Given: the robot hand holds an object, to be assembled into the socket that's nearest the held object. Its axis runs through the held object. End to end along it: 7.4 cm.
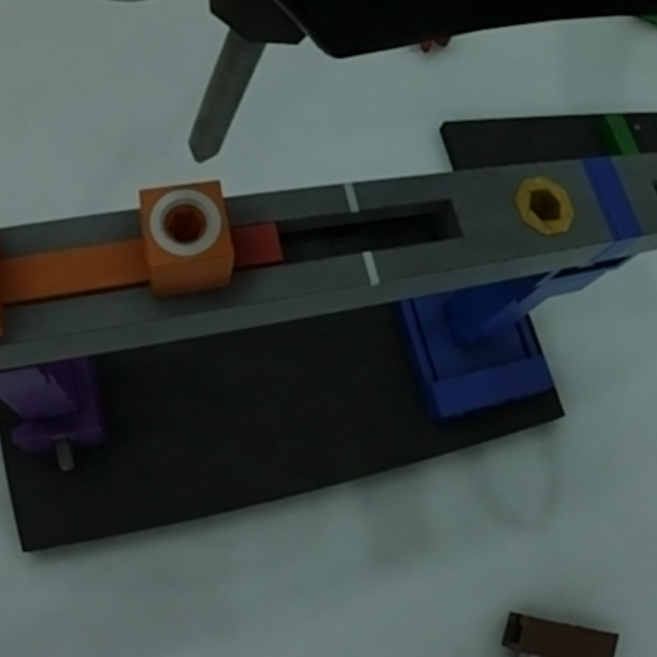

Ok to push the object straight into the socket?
Not yet. Swing the object's top 9 degrees to the left, pivoting on its bottom. Move the object 2 mm to the left. Then push it straight in.
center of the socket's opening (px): (185, 221)
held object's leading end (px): (199, 159)
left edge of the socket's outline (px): (161, 220)
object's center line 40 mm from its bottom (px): (262, 3)
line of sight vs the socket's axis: 26 degrees
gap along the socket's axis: 25 mm
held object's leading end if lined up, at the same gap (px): (188, 159)
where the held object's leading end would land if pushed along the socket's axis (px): (194, 220)
